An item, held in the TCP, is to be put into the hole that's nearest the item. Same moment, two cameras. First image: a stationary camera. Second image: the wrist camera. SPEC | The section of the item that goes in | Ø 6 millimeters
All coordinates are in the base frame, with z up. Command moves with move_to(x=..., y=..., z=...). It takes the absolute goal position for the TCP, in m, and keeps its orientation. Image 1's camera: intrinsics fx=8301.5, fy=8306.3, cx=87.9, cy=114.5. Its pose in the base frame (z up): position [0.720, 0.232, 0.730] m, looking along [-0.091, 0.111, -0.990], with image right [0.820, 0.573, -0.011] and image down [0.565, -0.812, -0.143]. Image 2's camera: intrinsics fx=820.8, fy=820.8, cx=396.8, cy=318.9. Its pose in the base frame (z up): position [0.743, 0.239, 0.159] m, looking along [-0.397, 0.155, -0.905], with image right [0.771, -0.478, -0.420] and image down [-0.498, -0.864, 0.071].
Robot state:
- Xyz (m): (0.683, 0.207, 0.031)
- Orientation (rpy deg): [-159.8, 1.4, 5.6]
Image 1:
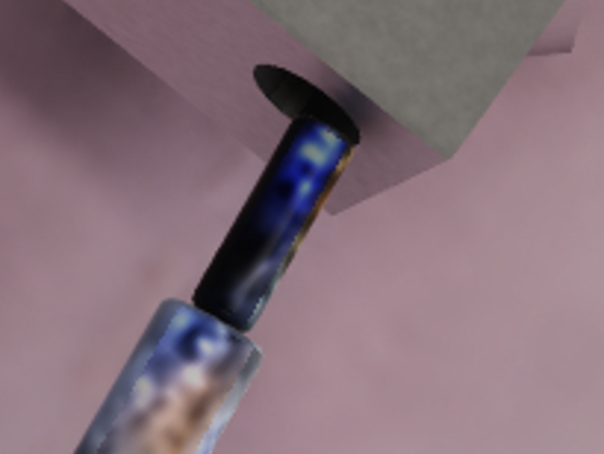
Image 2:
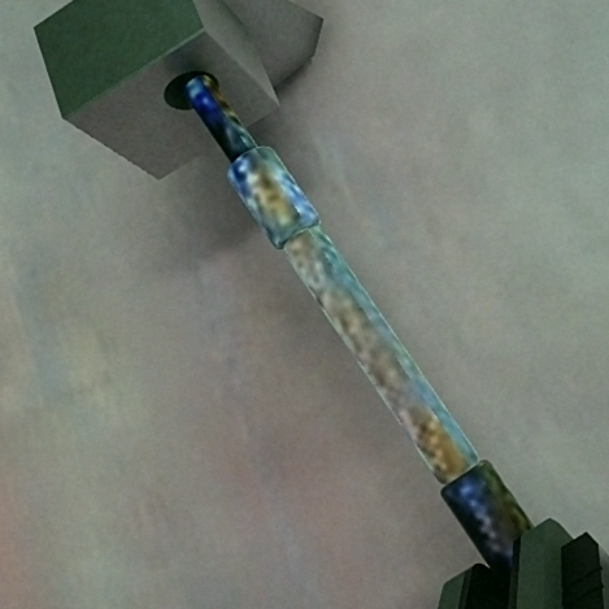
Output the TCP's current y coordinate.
0.207
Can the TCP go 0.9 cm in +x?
move_to(x=0.692, y=0.207, z=0.031)
